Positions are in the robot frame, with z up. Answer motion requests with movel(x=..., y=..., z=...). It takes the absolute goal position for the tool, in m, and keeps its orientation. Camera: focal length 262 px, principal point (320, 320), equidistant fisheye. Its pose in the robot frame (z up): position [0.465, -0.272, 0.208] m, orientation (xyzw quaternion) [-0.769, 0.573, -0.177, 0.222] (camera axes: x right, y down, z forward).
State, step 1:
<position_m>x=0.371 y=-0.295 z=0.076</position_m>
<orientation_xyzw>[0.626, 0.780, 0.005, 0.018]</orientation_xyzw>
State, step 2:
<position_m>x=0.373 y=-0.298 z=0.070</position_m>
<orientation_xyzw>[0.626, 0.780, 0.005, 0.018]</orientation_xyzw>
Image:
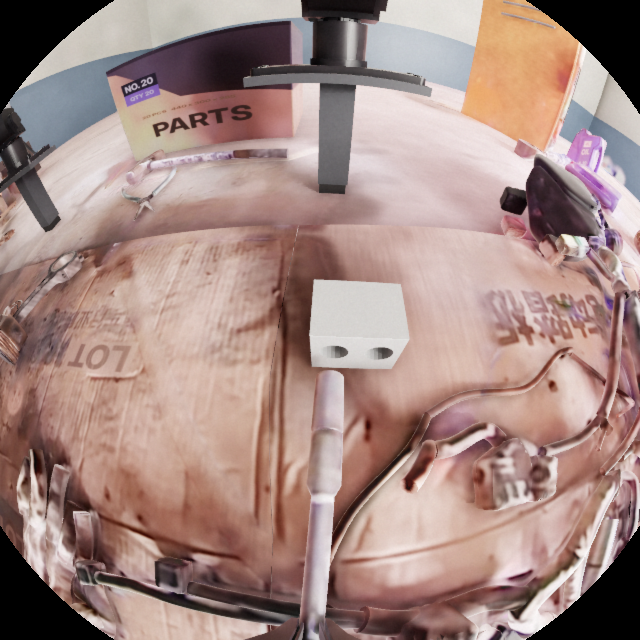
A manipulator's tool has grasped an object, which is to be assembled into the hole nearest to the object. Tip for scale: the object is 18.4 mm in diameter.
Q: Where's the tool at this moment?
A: x=0.373 y=-0.298 z=0.070
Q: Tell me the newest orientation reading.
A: [0.626, 0.780, 0.005, 0.018]
